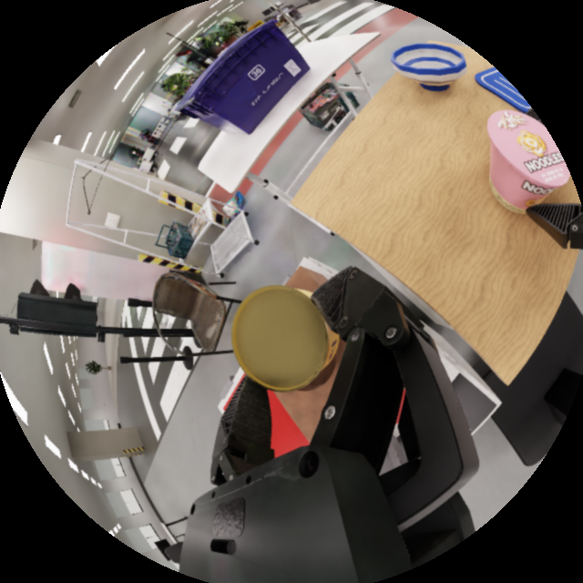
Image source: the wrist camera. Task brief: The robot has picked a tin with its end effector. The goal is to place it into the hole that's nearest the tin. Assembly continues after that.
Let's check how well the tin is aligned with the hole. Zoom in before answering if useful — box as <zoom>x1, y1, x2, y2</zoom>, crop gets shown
<zoom>220, 220, 420, 420</zoom>
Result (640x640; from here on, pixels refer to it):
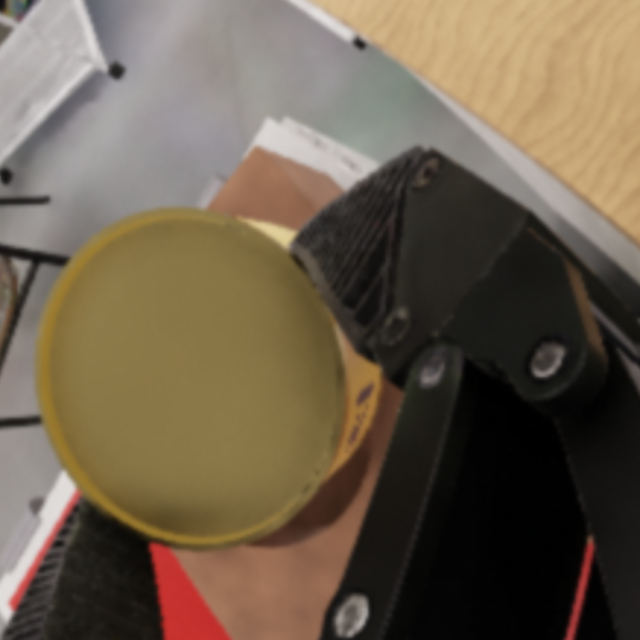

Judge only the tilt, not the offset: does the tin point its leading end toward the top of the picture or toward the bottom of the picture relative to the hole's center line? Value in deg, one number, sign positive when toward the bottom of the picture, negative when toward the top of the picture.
-6

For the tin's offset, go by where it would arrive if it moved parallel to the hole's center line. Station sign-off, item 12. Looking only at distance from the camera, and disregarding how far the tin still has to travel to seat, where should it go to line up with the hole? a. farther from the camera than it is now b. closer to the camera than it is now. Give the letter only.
a

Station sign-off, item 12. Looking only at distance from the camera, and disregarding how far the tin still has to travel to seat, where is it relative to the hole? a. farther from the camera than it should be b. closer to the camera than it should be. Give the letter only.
b

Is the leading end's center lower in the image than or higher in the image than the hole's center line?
Higher

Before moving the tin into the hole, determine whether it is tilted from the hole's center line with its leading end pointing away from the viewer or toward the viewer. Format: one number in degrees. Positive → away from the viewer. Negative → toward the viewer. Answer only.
11

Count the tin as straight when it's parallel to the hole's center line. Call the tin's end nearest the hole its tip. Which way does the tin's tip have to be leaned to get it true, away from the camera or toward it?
Toward
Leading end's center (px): (244, 362)
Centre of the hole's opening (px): (250, 419)
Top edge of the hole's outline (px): (232, 289)
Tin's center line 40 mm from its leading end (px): (171, 384)
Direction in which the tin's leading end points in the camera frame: [0.40, 0.07, 0.91]
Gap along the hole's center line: 12 mm
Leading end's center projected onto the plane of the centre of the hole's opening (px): (268, 360)
